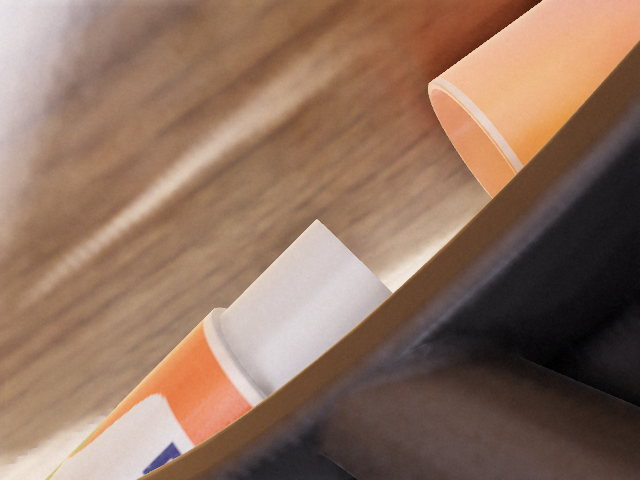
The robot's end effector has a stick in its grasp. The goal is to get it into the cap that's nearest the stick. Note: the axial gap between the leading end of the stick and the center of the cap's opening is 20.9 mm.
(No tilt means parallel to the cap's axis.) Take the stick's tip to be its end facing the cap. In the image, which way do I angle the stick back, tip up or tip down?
Tip down

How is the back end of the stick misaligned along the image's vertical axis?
Tilted down

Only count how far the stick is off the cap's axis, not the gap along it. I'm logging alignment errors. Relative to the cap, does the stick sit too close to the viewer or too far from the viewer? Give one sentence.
It sits too close to the viewer.

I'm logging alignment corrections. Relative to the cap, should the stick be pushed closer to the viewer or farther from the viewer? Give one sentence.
It should be pushed farther from the viewer.

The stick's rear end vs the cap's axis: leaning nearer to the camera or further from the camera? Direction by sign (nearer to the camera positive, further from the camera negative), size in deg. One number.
6.4

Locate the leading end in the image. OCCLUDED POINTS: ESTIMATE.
x=381, y=282

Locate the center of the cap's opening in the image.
x=483, y=163

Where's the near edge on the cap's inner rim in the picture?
x=497, y=149

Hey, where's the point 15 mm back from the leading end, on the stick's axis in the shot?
x=301, y=362

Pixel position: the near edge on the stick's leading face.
x=383, y=283

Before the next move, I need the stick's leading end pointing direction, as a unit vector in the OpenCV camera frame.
[0.70, -0.71, -0.02]

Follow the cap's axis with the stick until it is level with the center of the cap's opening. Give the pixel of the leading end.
x=516, y=190
